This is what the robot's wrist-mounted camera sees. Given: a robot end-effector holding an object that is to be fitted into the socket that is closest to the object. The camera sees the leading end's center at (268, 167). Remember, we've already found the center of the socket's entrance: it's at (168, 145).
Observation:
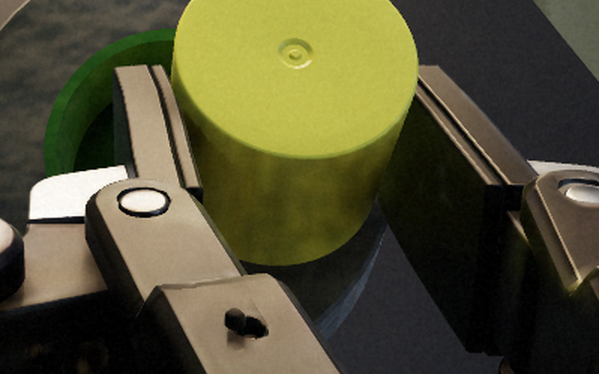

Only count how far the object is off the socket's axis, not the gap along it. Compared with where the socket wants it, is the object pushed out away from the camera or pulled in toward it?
Pulled in
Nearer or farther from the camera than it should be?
nearer
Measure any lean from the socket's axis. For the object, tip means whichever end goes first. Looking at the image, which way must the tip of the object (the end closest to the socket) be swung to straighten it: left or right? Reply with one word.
right
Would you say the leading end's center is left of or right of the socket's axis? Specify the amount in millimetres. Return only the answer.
Right, 13.9 mm
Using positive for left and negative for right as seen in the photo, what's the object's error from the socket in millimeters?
-13.9 mm
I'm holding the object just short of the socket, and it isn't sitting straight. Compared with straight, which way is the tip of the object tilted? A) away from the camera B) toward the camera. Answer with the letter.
B
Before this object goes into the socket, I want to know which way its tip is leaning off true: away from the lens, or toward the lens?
Toward the lens
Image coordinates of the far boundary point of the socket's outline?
(154, 41)
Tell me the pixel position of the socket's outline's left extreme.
(56, 160)
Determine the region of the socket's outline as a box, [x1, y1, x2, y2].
[55, 40, 283, 258]
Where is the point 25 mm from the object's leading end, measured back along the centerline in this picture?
(291, 71)
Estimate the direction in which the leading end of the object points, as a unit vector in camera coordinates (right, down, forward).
[0.02, 0.57, 0.82]
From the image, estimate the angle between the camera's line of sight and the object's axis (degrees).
29.7°
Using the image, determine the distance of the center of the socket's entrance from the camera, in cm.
19.1 cm
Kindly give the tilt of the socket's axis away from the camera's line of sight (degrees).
17.3°
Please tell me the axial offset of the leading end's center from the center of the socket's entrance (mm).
5.2 mm
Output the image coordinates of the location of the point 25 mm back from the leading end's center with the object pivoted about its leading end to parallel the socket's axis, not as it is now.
(268, 112)
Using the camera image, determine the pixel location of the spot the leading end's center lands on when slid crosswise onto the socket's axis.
(165, 135)
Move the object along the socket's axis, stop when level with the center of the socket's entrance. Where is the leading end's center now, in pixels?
(268, 177)
